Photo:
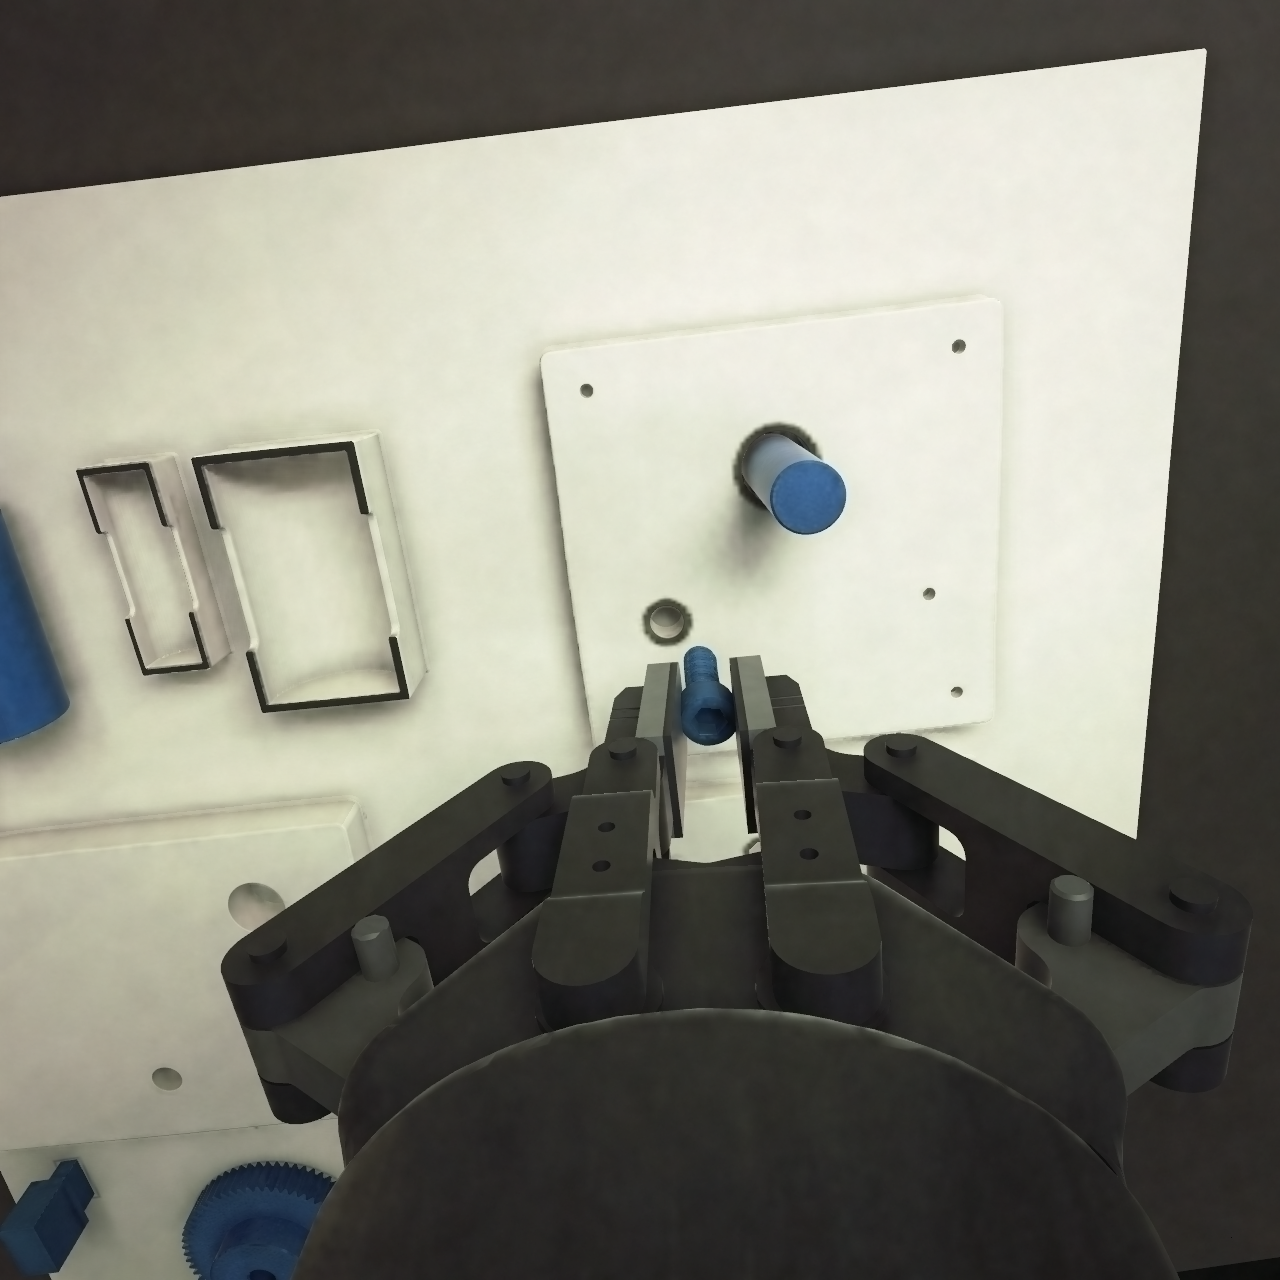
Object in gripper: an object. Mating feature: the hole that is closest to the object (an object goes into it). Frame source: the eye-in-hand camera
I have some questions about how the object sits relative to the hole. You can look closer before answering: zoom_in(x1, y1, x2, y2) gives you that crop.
zoom_in(620, 570, 780, 730)
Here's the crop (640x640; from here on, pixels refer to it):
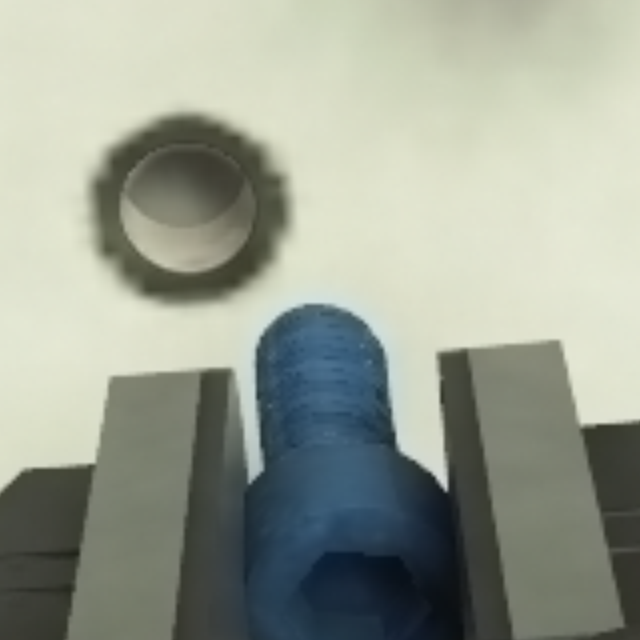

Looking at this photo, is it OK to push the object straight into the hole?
No. Tilt the object's tail end 7 degrees towards the camera, pivoting on its leading end. Move the object 6.5 mm left and 3.0 mm towards the camera. Then slide it straight in.
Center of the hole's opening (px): (187, 211)
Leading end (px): (319, 360)
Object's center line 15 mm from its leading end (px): (338, 487)
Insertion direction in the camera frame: [-0.02, -0.34, 0.94]
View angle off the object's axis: 29 degrees

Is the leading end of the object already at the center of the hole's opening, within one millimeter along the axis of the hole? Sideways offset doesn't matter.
No
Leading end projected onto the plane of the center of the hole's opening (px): (291, 235)
